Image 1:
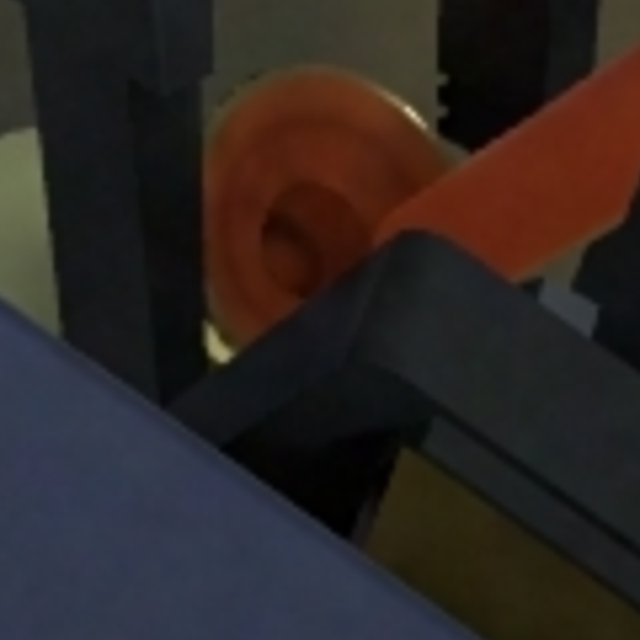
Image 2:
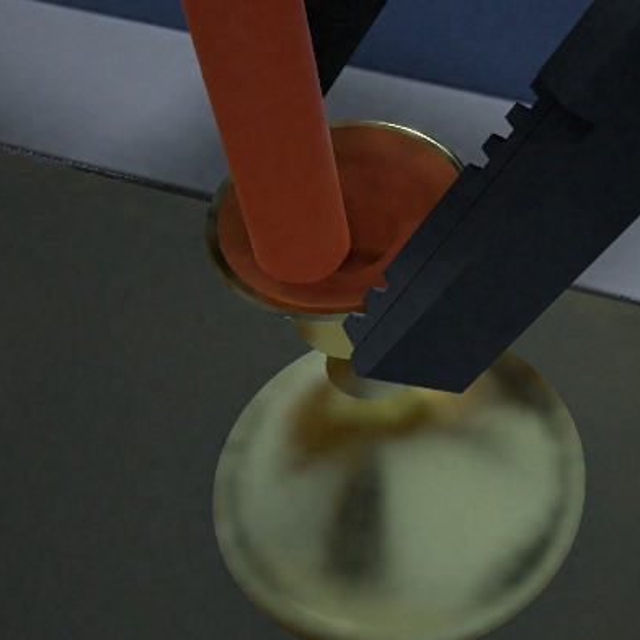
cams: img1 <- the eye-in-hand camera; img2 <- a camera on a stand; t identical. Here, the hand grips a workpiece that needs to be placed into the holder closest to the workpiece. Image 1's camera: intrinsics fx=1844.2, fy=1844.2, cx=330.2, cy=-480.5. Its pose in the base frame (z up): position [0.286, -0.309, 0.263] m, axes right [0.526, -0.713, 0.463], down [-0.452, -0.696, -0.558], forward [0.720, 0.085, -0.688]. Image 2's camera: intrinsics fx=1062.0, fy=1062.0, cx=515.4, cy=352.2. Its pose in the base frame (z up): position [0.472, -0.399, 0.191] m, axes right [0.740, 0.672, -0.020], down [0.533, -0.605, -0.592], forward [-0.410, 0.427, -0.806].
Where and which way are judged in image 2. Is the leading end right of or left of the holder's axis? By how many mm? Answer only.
5.9 mm left
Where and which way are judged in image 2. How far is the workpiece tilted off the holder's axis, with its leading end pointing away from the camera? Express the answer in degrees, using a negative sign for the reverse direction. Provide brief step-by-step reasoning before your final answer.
Leading end at (304, 251)
20 mm back along its center line: (272, 121)
If it were straight, that would be at (270, 127)
The difference has a component of 5.4 px away from the camera
At about 6.17 px/mm, that's 5.4 / 6.17 = 0.9 mm
Its back end leans asin(0.9 / 20) = 3° that way, so its leading end points towards the camera
Final answer: -3
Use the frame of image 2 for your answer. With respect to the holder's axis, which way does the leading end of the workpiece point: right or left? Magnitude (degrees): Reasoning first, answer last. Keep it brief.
Leading end at (304, 251)
20 mm back along its center line: (272, 121)
If it were straight, that would be at (270, 127)
The difference has a component of 3.3 px right
At about 9.44 px/mm, that's 3.3 / 9.44 = 0.3 mm
Its back end leans asin(0.3 / 20) = 1° that way, so its leading end points left
Final answer: 1° left
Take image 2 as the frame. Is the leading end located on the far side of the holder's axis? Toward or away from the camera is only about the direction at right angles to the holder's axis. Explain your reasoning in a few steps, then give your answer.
Image 2: leading end at (304, 251), holder at (342, 209)
Image 1: leading end at (419, 265), holder at (338, 227)
Let g be the gap along the axis, d the offset away from image 2's camera, and s the offset to the right in image 2
s ≈ -5.9 mm
In image 2 it looks -4.2 mm out along the axis: 0.71 g + 0.71 d + 0.02 s = -4.2
In image 1 it looks 5.4 mm out along the axis: 0.54 g - 0.82 d + 0.19 s = 5.4
Solving: g = 1.3 mm, d = -7.1 mm
Final answer: no
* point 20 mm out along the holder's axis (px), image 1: (436, 166)
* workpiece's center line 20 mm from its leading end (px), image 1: (514, 204)
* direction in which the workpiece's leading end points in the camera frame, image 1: [-0.42, 0.57, 0.70]
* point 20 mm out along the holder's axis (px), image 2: (315, 85)
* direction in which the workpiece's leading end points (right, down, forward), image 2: [0.02, 0.63, 0.78]
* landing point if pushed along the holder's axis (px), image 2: (305, 259)
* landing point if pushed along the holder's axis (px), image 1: (412, 268)
